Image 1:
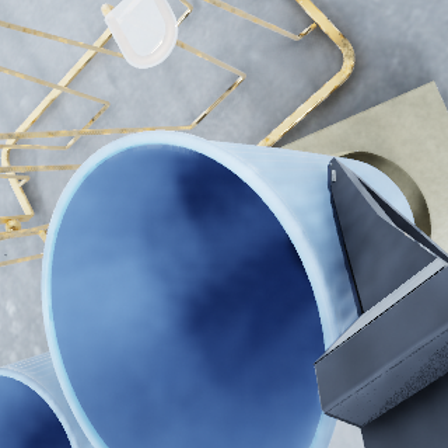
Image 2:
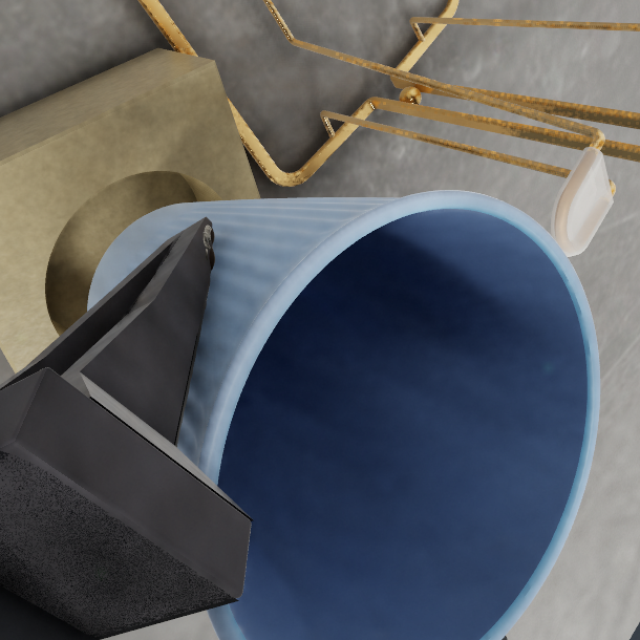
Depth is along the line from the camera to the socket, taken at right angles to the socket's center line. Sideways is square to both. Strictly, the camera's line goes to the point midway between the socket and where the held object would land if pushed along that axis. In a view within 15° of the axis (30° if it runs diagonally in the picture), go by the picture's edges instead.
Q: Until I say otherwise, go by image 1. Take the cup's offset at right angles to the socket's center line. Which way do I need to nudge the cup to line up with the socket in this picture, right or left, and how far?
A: Left, 1.0 mm

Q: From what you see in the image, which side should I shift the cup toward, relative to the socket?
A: The left

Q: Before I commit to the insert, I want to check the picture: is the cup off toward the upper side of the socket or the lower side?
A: It's off toward the upper side in the picture.

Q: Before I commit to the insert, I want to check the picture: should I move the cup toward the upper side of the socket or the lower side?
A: Move it toward the lower side in the picture.

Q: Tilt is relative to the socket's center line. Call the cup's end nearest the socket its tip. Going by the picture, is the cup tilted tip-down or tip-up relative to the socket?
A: tip-up

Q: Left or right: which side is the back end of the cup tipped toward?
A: Left

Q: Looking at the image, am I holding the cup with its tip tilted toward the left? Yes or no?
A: No
